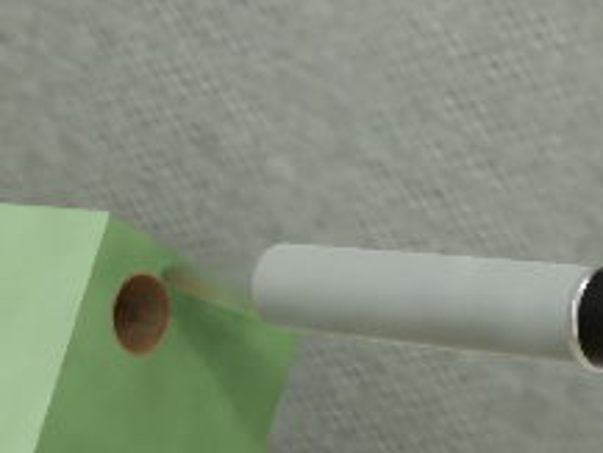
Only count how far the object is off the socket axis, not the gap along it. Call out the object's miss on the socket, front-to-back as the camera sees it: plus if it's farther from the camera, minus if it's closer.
+1.2 mm

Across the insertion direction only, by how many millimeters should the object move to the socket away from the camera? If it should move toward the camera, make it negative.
-1.2 mm

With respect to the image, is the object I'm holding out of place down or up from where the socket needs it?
up

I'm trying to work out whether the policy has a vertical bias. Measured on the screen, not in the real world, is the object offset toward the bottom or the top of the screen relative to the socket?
Top

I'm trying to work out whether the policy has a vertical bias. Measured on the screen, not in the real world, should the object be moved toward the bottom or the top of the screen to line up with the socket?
Bottom
